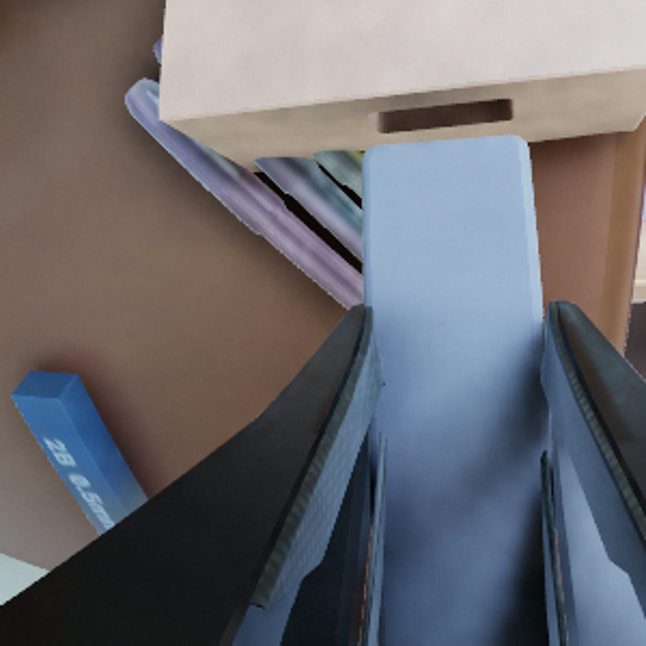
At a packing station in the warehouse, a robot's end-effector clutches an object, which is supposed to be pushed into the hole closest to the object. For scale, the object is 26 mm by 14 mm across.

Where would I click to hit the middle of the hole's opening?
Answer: (442,117)

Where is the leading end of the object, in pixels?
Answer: (446,152)

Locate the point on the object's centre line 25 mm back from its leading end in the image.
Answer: (454,306)

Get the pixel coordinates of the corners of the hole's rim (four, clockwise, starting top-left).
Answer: (364,113), (513,97), (513,120), (379,134)

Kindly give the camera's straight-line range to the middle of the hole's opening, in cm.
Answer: 12.6 cm

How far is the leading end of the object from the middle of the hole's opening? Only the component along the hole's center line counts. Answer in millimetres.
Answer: 10.2 mm

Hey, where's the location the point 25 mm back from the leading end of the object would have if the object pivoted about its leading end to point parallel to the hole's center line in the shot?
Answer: (459,306)

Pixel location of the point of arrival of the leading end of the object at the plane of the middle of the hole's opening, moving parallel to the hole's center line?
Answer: (441,92)

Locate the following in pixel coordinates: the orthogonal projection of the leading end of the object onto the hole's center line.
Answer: (447,170)

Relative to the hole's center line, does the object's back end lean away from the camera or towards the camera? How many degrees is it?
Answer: 6 degrees towards

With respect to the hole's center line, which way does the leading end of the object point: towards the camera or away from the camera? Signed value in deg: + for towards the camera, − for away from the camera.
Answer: -6

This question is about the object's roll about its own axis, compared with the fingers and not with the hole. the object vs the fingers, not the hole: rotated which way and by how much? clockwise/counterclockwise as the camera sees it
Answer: counterclockwise, 5°

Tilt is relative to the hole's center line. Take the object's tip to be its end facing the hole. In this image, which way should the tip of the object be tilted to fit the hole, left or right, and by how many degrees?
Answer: Left, 2 degrees

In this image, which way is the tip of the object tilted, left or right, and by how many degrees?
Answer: Right, 2 degrees

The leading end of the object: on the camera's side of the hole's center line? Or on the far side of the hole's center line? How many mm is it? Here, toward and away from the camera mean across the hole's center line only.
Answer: 14.3 mm to the camera's side

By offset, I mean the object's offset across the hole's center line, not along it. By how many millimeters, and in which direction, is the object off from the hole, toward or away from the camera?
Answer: 14.3 mm toward the camera

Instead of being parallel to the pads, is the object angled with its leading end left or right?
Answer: Left

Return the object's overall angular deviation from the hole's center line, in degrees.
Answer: 6
